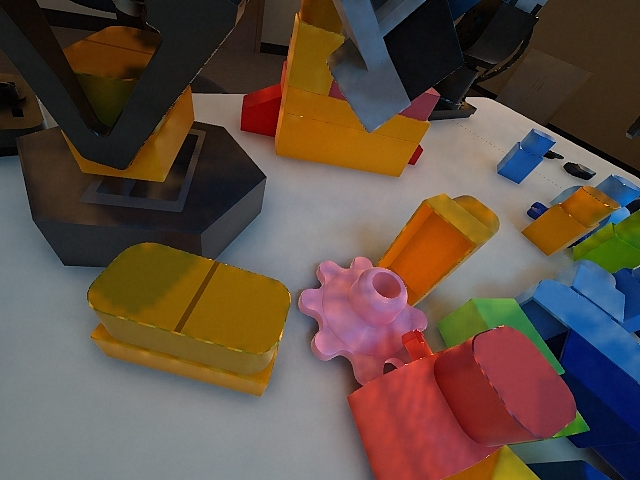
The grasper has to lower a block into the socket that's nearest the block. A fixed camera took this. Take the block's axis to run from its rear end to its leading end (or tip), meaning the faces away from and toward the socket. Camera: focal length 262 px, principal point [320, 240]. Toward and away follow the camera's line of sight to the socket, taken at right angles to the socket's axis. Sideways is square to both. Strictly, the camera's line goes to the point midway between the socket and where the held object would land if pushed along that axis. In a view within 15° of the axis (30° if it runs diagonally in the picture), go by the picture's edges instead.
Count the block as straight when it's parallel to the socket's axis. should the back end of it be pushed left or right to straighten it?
right

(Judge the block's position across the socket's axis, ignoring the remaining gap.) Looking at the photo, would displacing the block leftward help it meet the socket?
No

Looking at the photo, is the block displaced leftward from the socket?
Yes

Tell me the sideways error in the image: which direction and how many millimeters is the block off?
Left, 2.0 mm

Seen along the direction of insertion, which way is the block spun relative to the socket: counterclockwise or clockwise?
It's spun clockwise.

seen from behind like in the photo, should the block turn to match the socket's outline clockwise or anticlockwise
anticlockwise

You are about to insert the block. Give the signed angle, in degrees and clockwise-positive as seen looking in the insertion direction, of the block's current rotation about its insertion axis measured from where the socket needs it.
+3°
